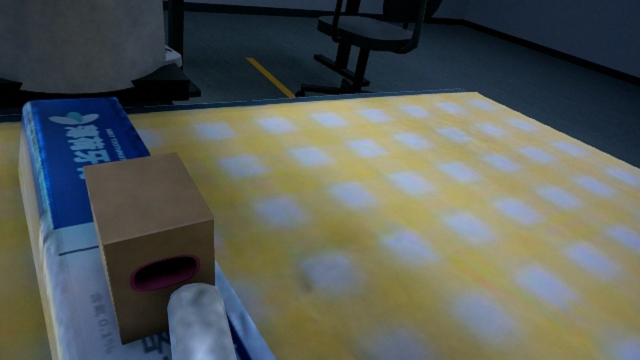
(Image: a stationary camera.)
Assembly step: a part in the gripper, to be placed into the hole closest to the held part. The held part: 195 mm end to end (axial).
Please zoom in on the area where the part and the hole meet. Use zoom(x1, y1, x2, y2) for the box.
zoom(100, 200, 260, 360)
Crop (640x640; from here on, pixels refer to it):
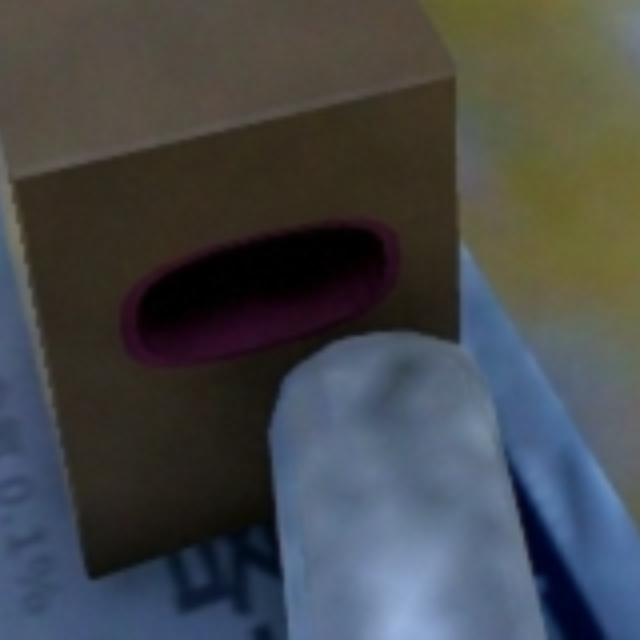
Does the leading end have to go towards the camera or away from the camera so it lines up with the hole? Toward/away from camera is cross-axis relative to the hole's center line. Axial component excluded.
towards
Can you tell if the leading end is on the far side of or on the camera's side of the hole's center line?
far side
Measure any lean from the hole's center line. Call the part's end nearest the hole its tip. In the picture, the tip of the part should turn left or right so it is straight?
left
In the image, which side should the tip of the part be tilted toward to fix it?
Left
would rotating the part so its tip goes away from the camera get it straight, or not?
yes
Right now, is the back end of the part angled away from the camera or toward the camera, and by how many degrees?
Away from the camera, 5 degrees
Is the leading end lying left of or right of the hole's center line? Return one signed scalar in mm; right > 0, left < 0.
5.0
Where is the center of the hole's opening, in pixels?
(265, 292)
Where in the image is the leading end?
(372, 342)
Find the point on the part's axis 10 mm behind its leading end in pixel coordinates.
(389, 467)
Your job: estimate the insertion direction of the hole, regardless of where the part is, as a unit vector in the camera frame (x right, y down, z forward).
[-0.50, -0.51, 0.70]
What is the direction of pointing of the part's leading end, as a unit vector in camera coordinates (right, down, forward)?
[-0.31, -0.64, 0.70]
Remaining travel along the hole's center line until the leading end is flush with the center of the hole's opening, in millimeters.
1.9 mm
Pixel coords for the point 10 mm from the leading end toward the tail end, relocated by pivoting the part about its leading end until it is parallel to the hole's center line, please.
(419, 447)
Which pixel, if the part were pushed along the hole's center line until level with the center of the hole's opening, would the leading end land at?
(364, 323)
